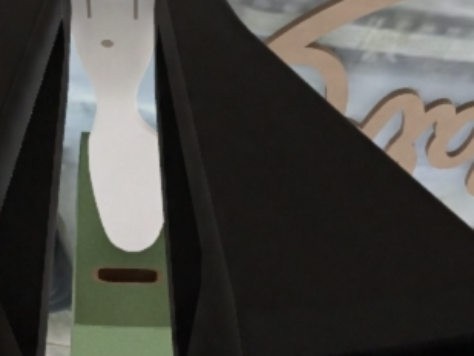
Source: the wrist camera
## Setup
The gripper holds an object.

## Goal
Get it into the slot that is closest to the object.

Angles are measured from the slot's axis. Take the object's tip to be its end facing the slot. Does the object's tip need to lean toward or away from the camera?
It needs to lean toward the camera.

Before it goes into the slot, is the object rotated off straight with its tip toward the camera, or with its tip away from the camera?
It's rotated with its tip away from the camera.

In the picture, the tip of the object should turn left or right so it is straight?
left

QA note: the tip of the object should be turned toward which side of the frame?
Left

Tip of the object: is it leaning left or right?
Right.
